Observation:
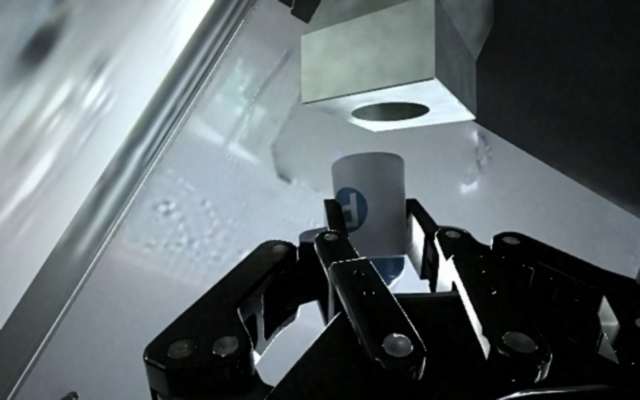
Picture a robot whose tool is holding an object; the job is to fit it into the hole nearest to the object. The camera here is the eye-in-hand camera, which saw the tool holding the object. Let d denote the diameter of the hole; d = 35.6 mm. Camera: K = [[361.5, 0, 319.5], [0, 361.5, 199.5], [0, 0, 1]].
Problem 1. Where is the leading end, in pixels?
(367, 161)
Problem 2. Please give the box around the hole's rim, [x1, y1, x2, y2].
[351, 102, 429, 121]
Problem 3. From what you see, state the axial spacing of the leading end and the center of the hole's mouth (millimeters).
21.9 mm
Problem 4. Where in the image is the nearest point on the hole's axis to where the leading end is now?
(389, 159)
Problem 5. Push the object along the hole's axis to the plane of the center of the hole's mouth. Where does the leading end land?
(366, 115)
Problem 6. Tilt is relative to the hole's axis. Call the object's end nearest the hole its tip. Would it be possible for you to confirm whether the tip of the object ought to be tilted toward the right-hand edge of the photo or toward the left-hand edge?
It ought to be tilted toward the right-hand edge.
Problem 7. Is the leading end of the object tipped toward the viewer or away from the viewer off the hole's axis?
Away
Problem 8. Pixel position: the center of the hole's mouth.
(389, 112)
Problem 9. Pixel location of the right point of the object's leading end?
(403, 157)
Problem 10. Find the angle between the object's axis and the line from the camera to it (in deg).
75 degrees
